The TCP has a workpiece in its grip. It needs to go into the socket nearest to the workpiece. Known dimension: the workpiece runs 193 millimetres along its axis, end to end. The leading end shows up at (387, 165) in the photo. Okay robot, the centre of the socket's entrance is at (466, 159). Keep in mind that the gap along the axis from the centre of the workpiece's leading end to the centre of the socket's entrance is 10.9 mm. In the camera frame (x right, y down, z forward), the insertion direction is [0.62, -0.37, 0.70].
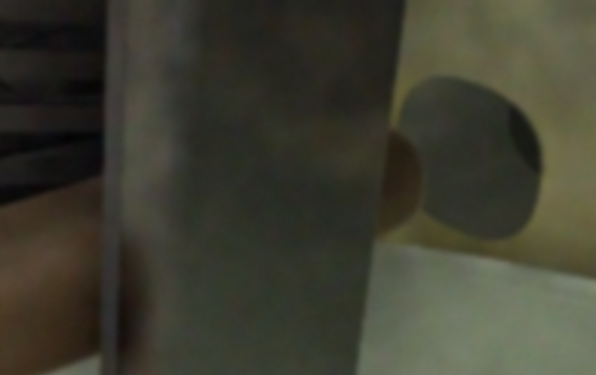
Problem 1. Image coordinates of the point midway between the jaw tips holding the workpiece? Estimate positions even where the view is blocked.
(145, 366)

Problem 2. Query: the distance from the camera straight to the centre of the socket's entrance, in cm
14.4 cm

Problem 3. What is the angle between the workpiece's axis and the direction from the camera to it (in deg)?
43°

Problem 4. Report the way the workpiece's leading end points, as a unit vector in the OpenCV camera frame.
[0.62, -0.38, 0.69]

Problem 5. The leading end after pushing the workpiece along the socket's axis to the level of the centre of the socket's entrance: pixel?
(457, 143)

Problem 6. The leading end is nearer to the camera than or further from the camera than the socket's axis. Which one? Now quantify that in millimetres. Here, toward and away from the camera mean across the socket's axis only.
Further, 0.5 mm

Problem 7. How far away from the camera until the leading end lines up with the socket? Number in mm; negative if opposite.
-0.5

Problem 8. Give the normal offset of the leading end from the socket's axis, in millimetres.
1.8 mm
